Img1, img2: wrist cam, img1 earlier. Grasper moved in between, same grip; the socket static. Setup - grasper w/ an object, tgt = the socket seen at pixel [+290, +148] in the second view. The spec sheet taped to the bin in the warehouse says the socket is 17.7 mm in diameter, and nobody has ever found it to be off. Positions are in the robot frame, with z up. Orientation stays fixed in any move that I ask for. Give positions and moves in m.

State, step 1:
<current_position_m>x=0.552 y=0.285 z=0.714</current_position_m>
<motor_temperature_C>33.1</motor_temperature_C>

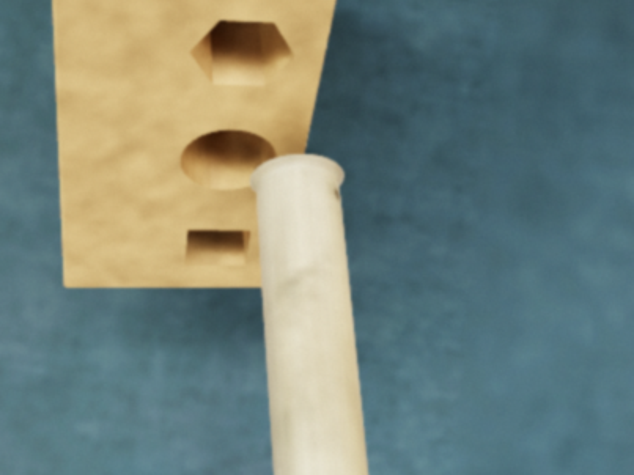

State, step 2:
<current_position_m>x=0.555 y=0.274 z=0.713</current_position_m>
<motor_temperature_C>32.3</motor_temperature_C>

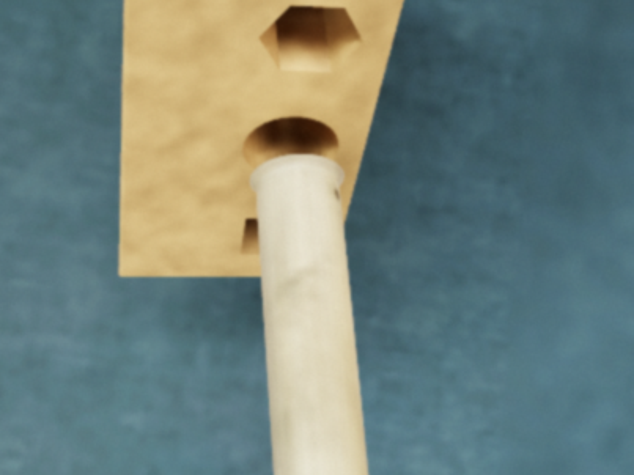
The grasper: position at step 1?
x=0.552 y=0.285 z=0.714
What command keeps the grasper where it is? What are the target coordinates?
x=0.555 y=0.274 z=0.713
